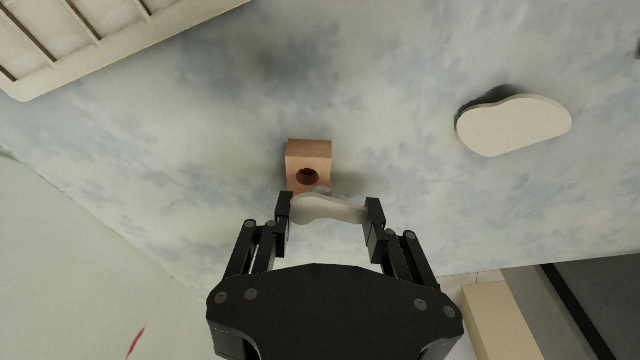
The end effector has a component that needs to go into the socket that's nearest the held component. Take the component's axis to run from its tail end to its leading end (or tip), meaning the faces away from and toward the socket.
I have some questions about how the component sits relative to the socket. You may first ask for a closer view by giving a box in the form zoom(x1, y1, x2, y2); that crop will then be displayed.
zoom(270, 150, 370, 250)
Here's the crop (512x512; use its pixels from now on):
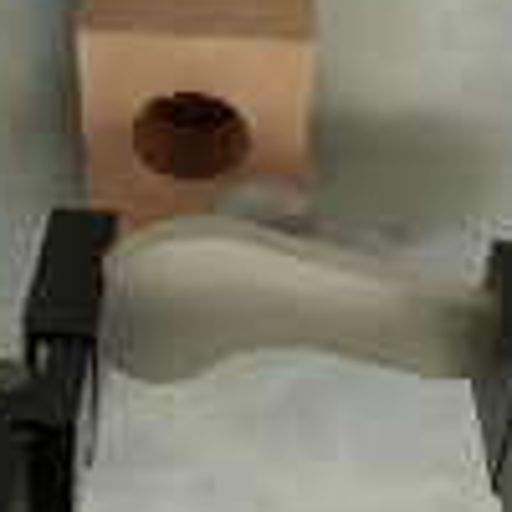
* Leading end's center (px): (268, 202)
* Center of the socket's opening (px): (190, 138)
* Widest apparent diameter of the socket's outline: 119 px
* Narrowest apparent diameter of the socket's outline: 87 px
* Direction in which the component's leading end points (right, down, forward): [0.01, -0.69, 0.72]
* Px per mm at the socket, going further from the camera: 6.3
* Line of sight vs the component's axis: 46°
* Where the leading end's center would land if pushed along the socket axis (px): (269, 149)
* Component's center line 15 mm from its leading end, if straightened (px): (265, 302)
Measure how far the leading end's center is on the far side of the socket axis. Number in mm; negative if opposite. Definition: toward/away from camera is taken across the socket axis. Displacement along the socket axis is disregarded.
1
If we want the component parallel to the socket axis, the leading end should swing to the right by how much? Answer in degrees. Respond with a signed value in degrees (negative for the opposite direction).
1
